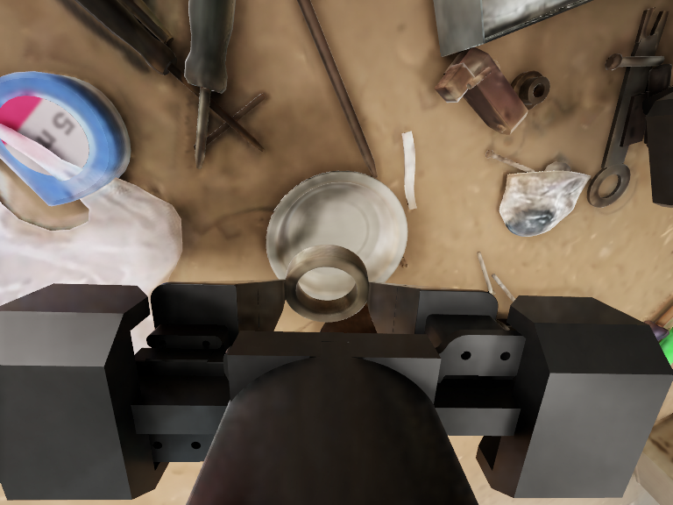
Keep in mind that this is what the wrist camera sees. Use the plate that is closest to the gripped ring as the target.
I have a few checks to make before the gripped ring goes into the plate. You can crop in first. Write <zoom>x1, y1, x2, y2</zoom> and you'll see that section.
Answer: <zoom>160, 70, 520, 430</zoom>
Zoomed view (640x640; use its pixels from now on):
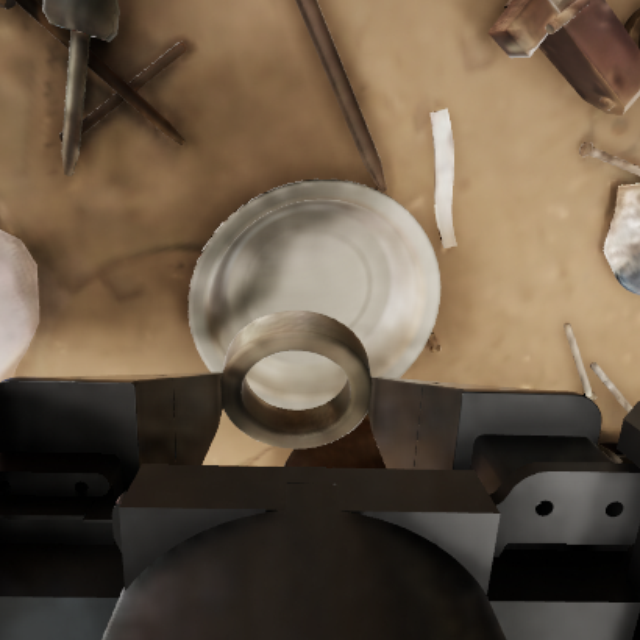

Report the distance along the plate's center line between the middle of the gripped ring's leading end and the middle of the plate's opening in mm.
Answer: 37.9 mm

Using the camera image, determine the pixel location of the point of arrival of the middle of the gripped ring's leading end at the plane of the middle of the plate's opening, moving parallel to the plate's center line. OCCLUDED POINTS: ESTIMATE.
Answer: [282, 322]

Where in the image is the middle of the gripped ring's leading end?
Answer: [296, 369]

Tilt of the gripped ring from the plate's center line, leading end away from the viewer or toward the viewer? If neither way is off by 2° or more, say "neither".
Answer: toward

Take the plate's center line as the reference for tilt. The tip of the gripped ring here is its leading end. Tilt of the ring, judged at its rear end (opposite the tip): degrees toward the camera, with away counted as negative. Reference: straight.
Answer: -4°

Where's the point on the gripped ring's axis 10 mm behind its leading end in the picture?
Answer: [296, 389]

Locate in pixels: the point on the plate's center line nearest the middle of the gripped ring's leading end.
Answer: [341, 356]

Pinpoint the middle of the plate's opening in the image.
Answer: [319, 310]

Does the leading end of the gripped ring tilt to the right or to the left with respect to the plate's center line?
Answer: right

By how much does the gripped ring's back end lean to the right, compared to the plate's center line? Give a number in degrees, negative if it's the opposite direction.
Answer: -11

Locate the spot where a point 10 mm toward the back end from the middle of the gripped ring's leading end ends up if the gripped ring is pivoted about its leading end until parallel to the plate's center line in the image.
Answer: [301, 385]
